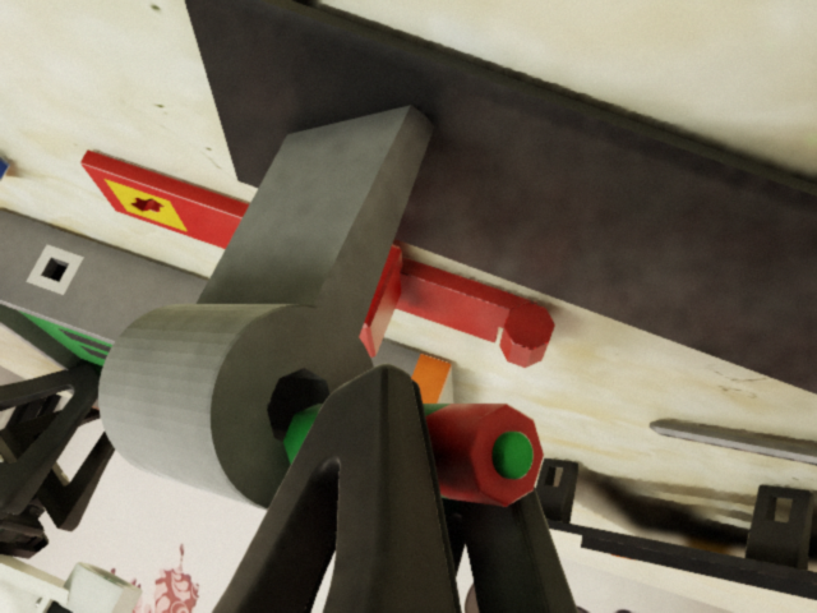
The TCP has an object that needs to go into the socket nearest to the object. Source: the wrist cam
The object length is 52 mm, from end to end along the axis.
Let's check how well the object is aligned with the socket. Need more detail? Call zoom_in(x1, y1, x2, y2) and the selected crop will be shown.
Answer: zoom_in(240, 290, 530, 580)
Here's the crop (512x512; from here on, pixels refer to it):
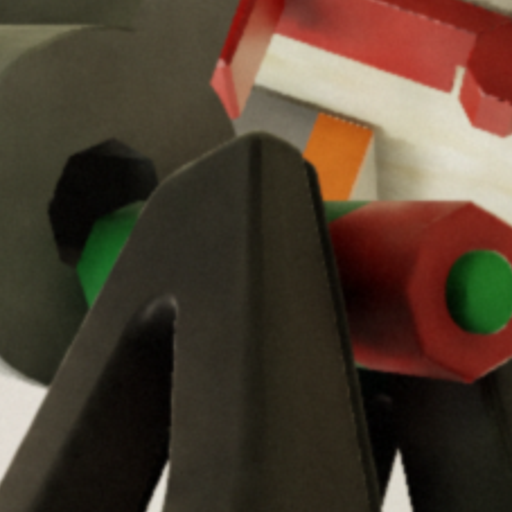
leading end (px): [133, 267]
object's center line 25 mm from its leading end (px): [278, 277]
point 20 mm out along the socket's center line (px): [240, 230]
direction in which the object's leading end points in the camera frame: [-0.57, 0.09, 0.81]
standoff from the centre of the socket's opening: 0.9 mm
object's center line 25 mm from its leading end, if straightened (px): [306, 301]
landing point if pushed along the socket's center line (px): [128, 266]
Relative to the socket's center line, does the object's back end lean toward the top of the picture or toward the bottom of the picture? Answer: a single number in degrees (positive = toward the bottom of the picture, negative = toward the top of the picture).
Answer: -4
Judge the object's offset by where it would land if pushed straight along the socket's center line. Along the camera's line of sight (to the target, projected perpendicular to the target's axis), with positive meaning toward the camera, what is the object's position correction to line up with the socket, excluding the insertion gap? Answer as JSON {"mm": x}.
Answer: {"mm": 3.7}
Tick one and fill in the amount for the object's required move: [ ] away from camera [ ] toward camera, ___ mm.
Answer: Toward camera, 3.7 mm
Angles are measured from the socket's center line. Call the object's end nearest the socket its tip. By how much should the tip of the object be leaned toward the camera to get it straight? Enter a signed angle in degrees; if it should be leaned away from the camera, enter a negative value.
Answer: 8°
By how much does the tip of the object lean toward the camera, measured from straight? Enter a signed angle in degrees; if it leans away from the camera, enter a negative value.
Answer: -8°
